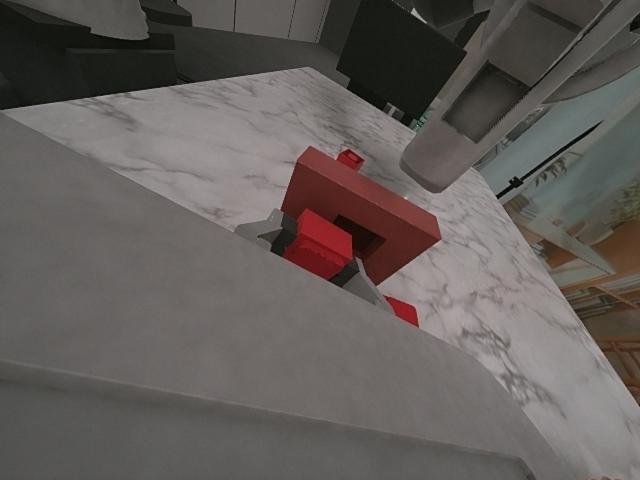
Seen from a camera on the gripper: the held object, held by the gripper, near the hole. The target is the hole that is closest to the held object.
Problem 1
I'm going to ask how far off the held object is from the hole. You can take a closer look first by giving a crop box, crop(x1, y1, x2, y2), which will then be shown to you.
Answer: crop(250, 100, 500, 350)
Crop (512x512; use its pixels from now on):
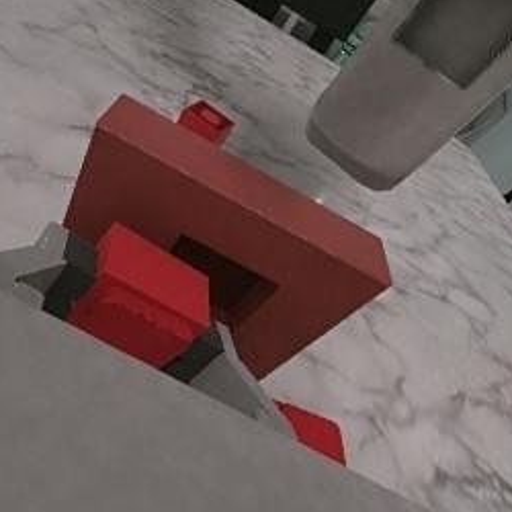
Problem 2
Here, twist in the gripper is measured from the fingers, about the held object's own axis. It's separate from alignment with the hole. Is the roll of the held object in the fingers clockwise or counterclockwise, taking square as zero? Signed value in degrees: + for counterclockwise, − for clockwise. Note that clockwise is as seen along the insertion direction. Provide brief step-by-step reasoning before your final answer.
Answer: Across its leading end, its midline runs from x=86, y=256 to x=174, y=305
Square in the fingers, that would run from x=87, y=255 to x=173, y=306
So it's rolled about 2° counterclockwise
Answer: 2
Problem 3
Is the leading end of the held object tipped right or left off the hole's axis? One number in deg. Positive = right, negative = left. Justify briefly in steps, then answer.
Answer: Leading end at x=132, y=282
20 mm back along its center line: x=124, y=335
If it were straight, that would be at x=111, y=332
The difference has a component of 13.6 px right
At about 3.78 px/mm, that's 13.6 / 3.78 = 3.6 mm
Its back end leans asin(3.6 / 20) = 10° that way, so its leading end points left
Answer: -10
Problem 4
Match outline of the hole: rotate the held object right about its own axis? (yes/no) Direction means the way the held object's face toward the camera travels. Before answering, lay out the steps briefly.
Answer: Across its leading end, its midline runs from x=86, y=256 to x=174, y=305
Matched to the hole, that would run from x=82, y=263 to x=180, y=299
So it's rolled about 11° right
Answer: No
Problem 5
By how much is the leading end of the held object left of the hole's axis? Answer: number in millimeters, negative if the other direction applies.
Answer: 21.6
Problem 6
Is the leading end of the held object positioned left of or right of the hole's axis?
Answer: Left
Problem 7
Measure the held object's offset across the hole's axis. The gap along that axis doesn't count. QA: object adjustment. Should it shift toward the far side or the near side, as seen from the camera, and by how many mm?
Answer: Far side, 1.4 mm
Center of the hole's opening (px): x=204, y=293
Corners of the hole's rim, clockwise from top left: x=181, y=232, x=281, y=286, x=222, y=342, x=137, y=299
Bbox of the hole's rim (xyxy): [137, 232, 281, 342]
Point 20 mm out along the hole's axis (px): x=192, y=342
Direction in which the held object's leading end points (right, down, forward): [0.09, -0.71, 0.70]
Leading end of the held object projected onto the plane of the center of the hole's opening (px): x=138, y=268
